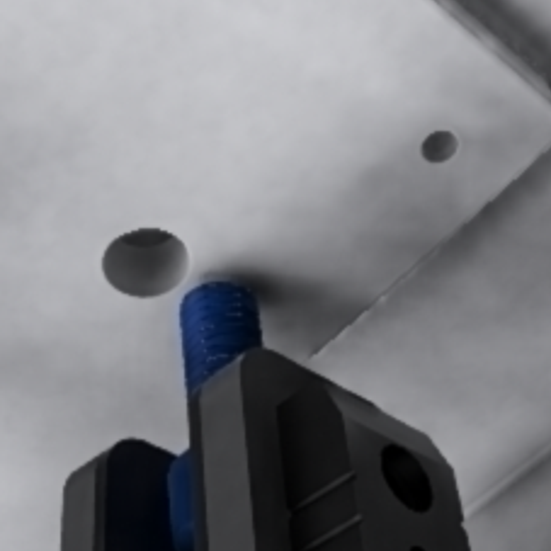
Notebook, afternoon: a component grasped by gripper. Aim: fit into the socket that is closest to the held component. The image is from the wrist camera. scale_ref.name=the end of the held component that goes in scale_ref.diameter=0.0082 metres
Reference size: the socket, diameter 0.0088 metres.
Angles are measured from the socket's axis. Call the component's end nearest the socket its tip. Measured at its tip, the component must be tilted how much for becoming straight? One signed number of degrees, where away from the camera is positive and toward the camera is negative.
+11°
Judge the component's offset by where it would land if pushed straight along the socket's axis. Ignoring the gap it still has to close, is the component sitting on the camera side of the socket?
No
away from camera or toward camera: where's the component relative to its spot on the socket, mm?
away from camera, 5 mm
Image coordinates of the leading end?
x=218, y=304
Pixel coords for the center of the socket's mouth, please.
x=146, y=264
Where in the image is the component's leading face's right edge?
x=258, y=300
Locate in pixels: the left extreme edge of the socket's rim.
x=103, y=268
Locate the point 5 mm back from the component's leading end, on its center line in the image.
x=222, y=341
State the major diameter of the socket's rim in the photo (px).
86
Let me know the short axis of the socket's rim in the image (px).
67
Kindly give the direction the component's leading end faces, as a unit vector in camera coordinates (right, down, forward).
[-0.07, -0.64, 0.77]
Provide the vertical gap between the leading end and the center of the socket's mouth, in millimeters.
2
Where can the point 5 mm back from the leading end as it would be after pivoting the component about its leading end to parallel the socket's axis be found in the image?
x=222, y=335
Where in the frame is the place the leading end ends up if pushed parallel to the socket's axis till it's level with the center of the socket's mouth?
x=216, y=294
